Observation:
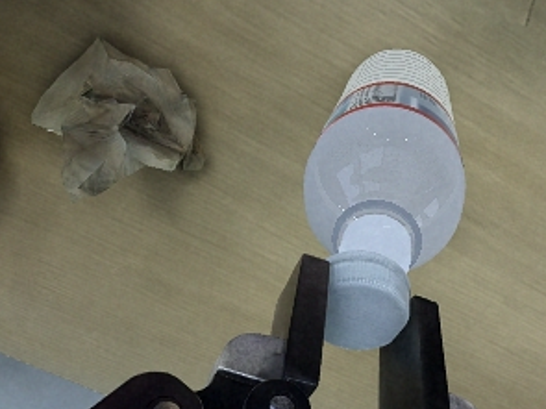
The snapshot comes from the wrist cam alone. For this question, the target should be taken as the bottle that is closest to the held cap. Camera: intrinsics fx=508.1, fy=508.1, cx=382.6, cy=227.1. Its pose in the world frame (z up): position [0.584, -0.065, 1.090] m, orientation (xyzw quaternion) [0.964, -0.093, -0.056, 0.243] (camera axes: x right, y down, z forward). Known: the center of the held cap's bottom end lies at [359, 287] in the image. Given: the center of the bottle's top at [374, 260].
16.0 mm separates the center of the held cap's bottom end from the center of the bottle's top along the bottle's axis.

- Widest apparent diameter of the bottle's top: 73 px
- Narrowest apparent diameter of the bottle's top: 61 px
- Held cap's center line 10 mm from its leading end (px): [357, 315]
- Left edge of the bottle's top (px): [337, 254]
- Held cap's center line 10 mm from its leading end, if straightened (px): [355, 310]
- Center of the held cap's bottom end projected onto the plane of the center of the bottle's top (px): [364, 257]
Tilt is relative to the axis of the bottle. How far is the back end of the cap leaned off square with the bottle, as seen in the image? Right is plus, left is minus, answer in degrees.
4.5°
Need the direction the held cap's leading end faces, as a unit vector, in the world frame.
[-0.01, 0.19, -0.98]
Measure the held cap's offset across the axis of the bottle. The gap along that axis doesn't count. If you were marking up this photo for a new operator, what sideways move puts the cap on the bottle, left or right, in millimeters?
Right, 2.9 mm
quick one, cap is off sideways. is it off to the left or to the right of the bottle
to the left
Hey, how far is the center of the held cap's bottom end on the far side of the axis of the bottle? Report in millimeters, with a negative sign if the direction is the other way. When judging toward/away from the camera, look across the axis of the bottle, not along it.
-0.5
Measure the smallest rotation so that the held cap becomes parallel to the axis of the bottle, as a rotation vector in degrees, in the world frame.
[-11, -1, 0]
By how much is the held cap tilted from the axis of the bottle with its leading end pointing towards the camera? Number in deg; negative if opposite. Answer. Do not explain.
9.9
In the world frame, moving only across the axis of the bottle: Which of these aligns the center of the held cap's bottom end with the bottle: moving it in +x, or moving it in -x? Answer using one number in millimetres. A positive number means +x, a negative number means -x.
2.5
